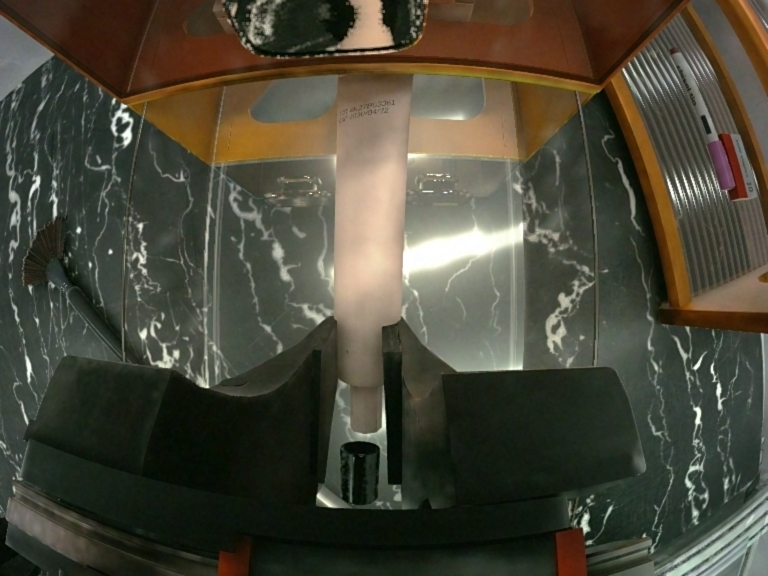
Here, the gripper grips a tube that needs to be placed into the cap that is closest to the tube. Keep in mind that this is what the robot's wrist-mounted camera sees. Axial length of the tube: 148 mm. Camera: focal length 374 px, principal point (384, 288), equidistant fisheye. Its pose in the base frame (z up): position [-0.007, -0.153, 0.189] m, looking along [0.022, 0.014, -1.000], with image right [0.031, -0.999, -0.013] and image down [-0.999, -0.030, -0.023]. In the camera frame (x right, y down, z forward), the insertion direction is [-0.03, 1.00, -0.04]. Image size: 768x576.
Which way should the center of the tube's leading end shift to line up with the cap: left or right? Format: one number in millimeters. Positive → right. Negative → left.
-2.3

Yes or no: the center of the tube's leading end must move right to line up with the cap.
No

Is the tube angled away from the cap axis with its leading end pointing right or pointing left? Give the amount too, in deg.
Right, 1°

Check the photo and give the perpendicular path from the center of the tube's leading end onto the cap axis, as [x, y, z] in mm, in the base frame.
[0.0, 2.4, -1.9]

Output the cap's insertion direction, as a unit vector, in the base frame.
[-1.00, 0.00, 0.02]

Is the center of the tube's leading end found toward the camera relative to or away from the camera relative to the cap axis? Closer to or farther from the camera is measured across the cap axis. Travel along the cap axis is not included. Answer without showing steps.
Toward

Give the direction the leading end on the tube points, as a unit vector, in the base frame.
[-0.99, -0.01, -0.13]

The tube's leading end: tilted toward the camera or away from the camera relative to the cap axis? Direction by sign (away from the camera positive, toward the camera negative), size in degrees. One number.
9

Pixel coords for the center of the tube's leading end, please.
(365, 426)

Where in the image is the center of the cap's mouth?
(360, 447)

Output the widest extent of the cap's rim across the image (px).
34 px

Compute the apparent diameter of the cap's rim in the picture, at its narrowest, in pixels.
12 px

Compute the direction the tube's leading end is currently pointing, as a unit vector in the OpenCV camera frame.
[-0.02, 0.99, 0.11]

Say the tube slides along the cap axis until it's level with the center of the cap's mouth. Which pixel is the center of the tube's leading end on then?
(365, 449)
